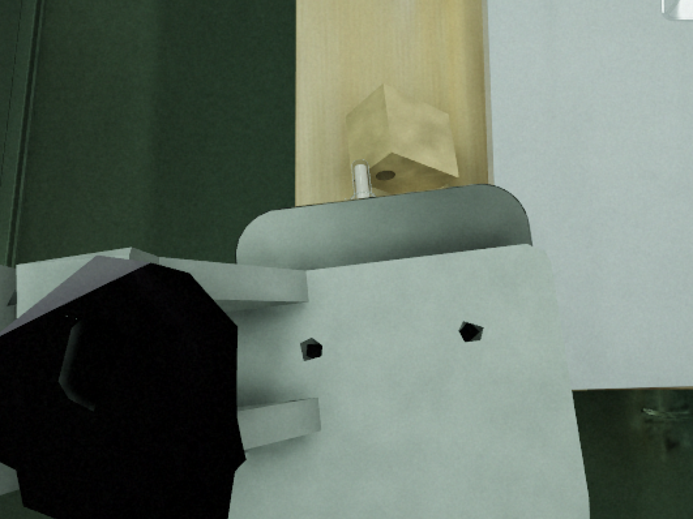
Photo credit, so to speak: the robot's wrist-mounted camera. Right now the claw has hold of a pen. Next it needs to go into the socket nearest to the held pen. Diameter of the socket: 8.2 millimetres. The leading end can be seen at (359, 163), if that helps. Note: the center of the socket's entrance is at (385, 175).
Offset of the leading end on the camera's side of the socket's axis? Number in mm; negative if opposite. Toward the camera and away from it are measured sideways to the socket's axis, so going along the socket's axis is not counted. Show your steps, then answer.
Leading end at (359, 163), socket at (385, 175)
Gap along the axis ≈ 0.3 mm
Pushed straight in, it lands at (359, 162)
Its miss has a component of 15.6 px closer to the camera
Scale that way ≈ 1.28 px/mm
Offset = 15.6 / 1.28 = 12.2 mm
=> 12.2
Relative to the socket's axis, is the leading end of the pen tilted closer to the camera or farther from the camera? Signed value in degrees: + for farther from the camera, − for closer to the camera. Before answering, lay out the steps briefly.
If it were straight, the pen would be seen about 59° from end-on
It's seen about 54° from end-on
Its back end leans 59 - 54 = 5° closer to the camera, so its leading end points farther from the camera
=> 5
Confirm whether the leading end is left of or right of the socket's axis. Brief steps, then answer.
Leading end at (359, 163), socket at (385, 175)
Gap along the axis ≈ 0.3 mm
Pushed straight in, it lands at (359, 162)
Its miss has a component of 24.2 px left
Scale that way ≈ 2.47 px/mm
Offset = 24.2 / 2.47 = 9.8 mm
=> Left
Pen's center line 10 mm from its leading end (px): (361, 184)
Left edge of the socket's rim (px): (375, 176)
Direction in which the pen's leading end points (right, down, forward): [-0.11, -0.90, 0.41]
